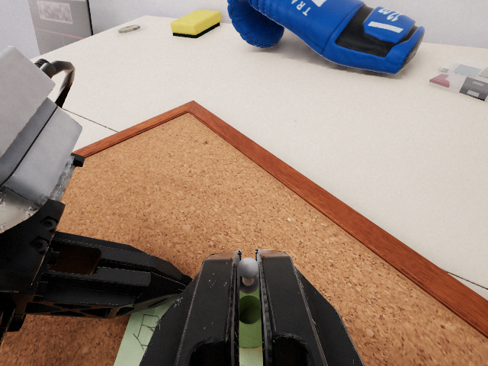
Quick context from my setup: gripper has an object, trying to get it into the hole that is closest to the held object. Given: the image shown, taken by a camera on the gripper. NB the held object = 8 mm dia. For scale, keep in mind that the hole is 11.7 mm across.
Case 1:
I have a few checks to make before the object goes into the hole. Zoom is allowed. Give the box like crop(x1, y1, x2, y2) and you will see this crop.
crop(210, 250, 310, 350)
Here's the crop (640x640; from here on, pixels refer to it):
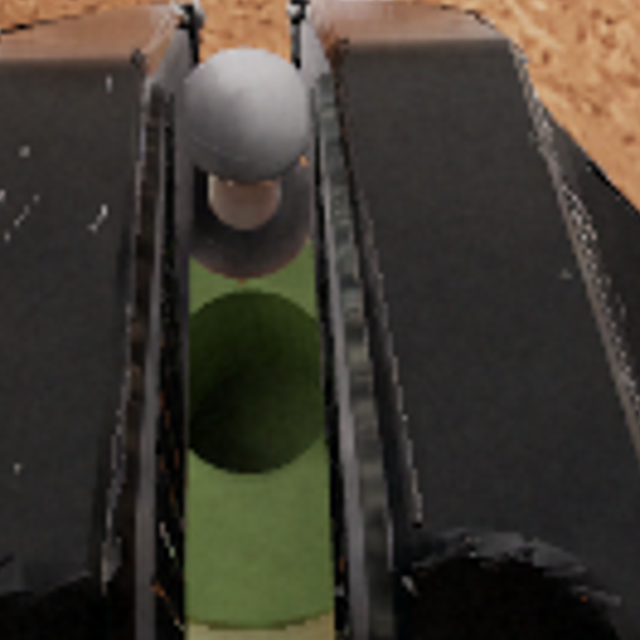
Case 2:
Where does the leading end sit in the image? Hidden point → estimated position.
(241, 285)
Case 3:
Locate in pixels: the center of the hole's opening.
(249, 378)
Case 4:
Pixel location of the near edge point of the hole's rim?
(268, 472)
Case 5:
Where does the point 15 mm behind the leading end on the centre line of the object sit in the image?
(244, 180)
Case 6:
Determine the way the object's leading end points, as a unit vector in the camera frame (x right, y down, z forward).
[0.00, 0.68, 0.73]
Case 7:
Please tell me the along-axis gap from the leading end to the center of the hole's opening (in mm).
16
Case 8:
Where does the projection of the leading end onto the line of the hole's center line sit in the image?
(228, 282)
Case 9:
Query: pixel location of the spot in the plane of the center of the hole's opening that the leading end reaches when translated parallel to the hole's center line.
(260, 381)
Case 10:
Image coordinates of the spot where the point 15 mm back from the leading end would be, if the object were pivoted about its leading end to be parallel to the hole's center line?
(218, 173)
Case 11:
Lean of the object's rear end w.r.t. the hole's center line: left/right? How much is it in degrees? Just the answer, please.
5° right
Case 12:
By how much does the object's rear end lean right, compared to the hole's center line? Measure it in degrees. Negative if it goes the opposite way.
+5
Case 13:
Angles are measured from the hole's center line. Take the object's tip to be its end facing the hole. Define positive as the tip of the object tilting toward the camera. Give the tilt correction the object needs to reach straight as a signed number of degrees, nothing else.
3
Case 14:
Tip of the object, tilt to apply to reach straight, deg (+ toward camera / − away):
3°
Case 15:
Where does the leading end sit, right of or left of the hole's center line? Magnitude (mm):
1 mm right
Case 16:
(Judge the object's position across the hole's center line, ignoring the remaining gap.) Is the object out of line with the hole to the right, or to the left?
right
